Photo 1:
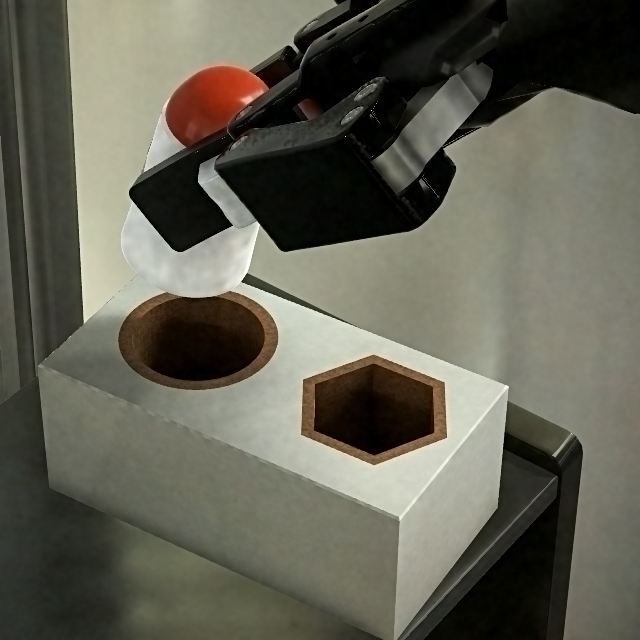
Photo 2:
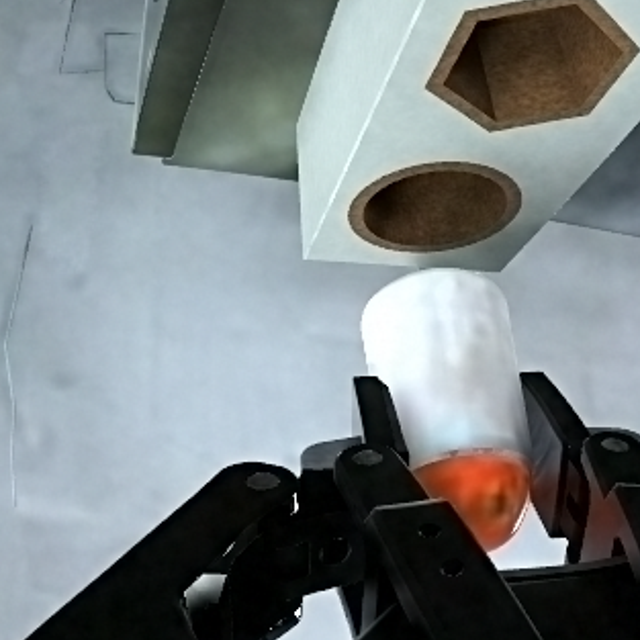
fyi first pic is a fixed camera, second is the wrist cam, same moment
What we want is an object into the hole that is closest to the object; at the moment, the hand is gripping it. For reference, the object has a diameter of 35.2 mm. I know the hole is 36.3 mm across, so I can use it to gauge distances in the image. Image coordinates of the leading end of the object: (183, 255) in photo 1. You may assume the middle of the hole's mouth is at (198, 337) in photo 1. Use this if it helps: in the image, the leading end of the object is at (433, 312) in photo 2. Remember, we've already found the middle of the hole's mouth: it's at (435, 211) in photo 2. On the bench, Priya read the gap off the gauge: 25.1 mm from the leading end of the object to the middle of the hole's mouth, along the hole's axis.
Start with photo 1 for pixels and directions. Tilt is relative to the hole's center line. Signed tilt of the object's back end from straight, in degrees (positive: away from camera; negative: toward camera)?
-6°
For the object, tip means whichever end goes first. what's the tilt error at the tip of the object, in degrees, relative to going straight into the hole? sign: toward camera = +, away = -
-6°
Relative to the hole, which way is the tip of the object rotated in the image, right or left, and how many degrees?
Left, 14 degrees
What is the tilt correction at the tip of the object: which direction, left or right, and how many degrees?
Right, 14°
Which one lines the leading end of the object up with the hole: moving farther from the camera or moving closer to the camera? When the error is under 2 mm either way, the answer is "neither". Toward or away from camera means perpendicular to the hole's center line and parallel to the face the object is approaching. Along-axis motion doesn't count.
closer
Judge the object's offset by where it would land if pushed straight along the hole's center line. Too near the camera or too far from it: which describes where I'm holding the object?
Too far from it.
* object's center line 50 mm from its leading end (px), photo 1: (226, 113)
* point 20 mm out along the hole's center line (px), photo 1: (196, 279)
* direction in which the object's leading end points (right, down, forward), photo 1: [-0.26, 0.69, 0.67]
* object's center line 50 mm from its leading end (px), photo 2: (463, 504)
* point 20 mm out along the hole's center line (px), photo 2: (445, 284)
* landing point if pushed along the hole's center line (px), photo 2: (422, 221)
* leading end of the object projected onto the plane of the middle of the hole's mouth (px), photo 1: (186, 327)
